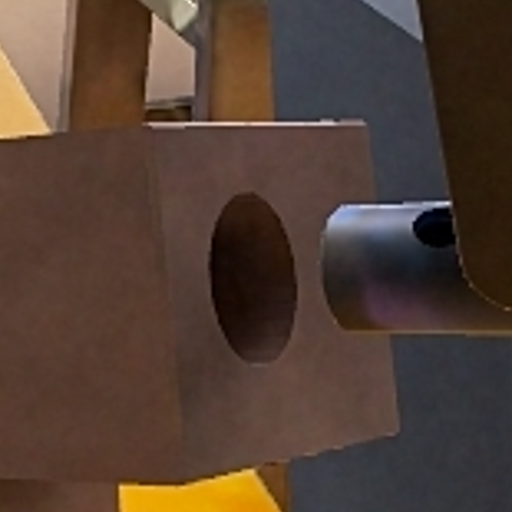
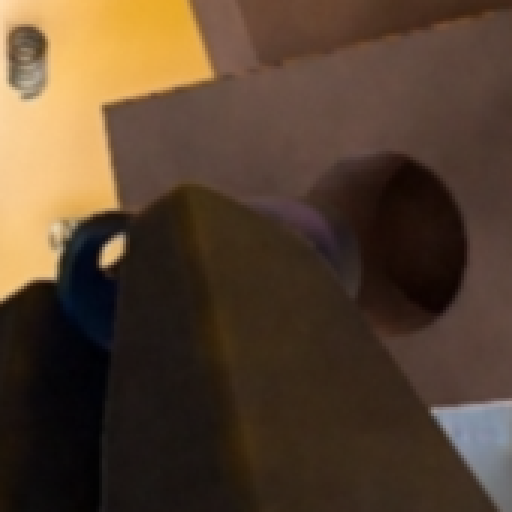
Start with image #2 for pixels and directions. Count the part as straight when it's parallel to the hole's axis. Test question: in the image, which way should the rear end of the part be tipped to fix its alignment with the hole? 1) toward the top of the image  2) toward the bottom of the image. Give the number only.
2
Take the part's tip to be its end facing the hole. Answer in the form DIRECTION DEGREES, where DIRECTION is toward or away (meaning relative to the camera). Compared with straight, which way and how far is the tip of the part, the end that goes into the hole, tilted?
toward 5
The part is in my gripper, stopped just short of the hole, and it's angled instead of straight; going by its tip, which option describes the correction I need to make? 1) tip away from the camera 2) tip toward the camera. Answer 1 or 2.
1
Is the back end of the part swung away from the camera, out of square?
Yes
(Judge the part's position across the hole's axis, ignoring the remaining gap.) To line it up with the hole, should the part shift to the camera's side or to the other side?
the camera's side
